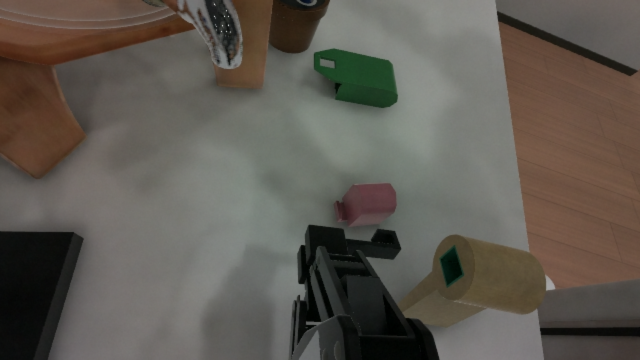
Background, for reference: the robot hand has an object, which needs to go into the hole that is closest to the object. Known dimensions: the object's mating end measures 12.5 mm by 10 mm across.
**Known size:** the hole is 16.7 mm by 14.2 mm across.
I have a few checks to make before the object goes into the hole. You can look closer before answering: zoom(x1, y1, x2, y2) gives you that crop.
zoom(270, 150, 460, 340)
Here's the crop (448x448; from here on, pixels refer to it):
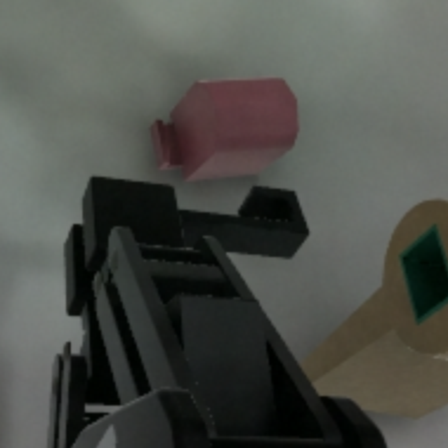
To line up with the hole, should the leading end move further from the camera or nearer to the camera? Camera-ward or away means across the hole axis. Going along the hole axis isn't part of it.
further
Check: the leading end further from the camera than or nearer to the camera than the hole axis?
nearer
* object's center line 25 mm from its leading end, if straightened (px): (192, 201)
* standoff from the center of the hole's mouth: 37 mm
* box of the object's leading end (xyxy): [277, 189, 311, 259]
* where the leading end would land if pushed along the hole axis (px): (434, 256)
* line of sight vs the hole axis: 55 deg
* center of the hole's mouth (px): (426, 274)
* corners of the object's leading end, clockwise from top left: (295, 189), (311, 233), (291, 259), (277, 215)
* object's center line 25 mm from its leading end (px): (193, 212)
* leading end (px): (293, 224)
